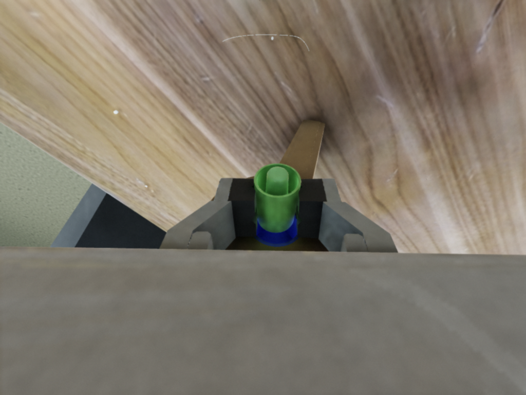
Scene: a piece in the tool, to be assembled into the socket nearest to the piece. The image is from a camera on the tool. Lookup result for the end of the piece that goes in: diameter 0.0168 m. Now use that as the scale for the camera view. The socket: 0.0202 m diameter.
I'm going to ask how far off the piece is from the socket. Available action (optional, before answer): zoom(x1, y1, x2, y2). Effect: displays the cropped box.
zoom(200, 120, 350, 270)
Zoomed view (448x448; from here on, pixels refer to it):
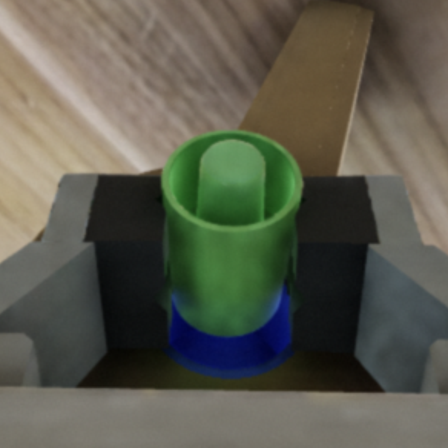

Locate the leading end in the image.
(226, 291)

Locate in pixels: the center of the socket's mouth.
(227, 311)

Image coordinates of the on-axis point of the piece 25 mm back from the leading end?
(232, 171)

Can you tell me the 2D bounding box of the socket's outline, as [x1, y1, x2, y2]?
[156, 259, 297, 369]

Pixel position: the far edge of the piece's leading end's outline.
(229, 248)

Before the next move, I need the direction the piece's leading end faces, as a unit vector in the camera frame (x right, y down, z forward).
[0.00, 0.64, 0.77]

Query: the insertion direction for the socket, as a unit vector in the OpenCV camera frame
[-0.02, 0.69, 0.72]

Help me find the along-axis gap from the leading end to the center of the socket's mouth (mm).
1.4 mm

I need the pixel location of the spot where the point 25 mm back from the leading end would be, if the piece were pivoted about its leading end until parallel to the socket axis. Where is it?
(237, 160)

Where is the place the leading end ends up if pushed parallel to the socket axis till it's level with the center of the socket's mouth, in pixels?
(225, 297)

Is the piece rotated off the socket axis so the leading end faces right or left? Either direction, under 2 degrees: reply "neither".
neither

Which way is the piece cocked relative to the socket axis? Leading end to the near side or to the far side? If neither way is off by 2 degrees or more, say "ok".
Far side

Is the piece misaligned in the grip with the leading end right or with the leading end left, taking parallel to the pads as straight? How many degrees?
Left, 2 degrees

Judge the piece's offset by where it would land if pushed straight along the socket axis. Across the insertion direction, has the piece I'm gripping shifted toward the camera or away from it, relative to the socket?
It has shifted away from the camera.

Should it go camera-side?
Yes.
